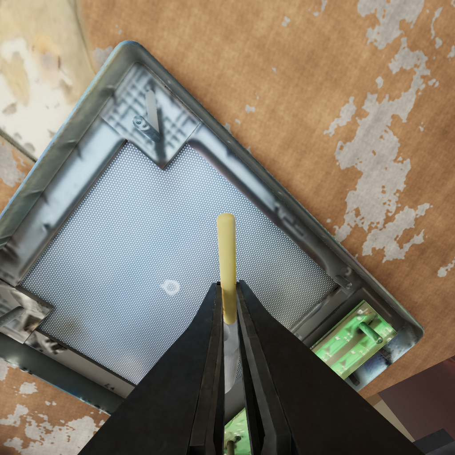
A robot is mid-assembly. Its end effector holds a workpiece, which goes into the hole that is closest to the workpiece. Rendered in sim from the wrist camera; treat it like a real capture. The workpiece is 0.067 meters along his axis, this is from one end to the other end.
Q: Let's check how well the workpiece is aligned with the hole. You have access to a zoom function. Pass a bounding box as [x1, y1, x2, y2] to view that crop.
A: [190, 270, 290, 370]
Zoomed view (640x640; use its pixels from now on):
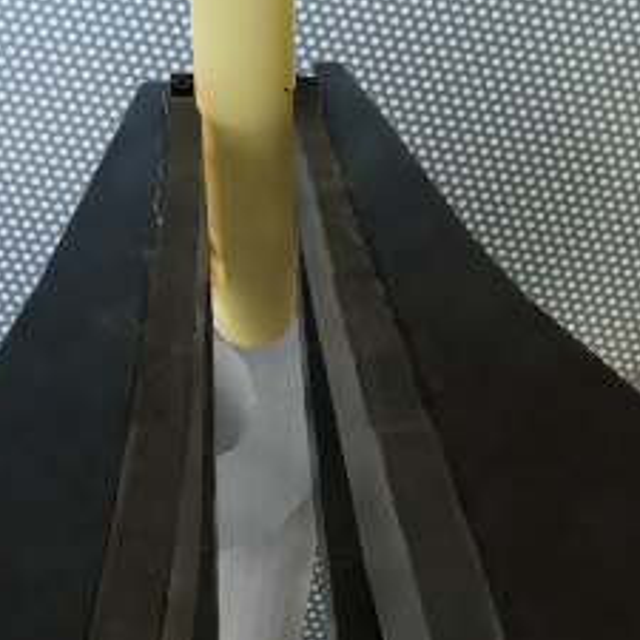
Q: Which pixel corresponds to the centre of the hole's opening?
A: (192, 394)
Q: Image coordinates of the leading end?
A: (253, 320)
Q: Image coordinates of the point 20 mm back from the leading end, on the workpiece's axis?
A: (247, 165)
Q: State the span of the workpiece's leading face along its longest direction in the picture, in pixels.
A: 79
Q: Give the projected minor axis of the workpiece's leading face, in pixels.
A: 73
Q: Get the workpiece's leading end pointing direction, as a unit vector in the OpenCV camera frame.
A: [0.03, 0.90, 0.44]
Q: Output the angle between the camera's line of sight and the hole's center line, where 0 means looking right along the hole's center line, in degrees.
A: 32.8
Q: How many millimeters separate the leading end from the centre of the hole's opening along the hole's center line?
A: 15.7 mm
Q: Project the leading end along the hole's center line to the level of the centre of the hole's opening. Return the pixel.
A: (242, 426)
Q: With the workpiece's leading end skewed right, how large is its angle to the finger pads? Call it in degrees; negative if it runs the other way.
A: 0.1
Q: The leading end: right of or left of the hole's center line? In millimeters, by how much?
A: 5.3 mm right
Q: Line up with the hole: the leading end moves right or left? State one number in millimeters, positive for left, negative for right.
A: 5.3
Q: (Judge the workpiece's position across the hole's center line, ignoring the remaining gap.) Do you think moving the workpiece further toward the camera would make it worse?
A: Yes
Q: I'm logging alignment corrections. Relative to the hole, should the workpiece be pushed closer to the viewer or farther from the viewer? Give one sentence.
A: It should be pushed farther from the viewer.
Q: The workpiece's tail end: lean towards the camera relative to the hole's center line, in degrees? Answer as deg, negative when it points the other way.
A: 1.4
